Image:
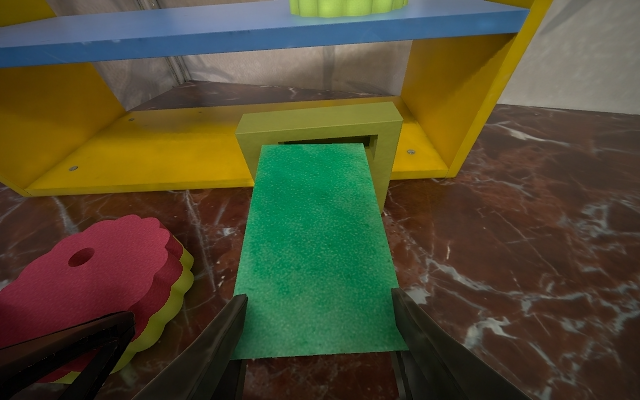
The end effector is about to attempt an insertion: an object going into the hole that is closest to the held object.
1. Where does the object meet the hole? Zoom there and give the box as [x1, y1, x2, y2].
[160, 60, 500, 400]
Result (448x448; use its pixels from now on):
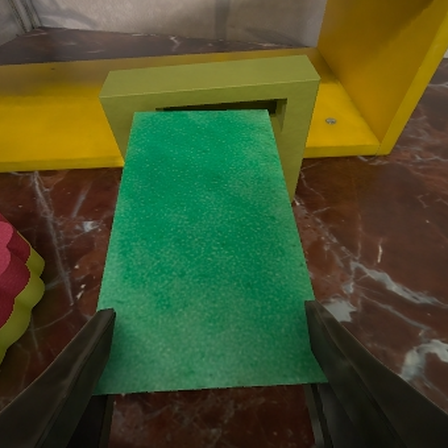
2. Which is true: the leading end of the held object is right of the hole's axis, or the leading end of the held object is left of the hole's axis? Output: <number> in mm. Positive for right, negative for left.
-11
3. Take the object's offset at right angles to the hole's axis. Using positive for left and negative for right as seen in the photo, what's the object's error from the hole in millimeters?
+11 mm
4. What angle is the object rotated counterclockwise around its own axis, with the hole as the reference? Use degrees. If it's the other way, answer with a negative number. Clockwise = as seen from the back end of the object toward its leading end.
-4
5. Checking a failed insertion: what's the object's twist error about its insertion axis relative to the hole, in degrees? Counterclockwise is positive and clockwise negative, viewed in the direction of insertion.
-4°
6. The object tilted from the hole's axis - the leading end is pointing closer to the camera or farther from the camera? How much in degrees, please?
6 deg closer
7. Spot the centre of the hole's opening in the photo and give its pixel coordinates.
(221,120)
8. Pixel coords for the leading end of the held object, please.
(201,126)
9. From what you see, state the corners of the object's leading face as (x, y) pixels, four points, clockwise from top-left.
(134,111), (267,109), (261,139), (142,141)
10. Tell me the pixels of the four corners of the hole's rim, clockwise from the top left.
(155,107), (287,97), (282,132), (163,141)
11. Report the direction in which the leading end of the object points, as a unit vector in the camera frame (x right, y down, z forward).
[-0.04, -0.80, 0.60]
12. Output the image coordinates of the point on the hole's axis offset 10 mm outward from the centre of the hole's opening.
(223,131)
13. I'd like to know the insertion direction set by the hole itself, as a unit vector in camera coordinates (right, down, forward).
[-0.03, -0.73, 0.68]
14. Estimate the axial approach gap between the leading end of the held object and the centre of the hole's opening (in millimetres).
4
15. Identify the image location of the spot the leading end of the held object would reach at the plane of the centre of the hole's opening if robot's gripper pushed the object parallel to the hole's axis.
(201,122)
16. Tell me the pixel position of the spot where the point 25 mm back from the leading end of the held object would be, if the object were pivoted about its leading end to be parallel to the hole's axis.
(202,156)
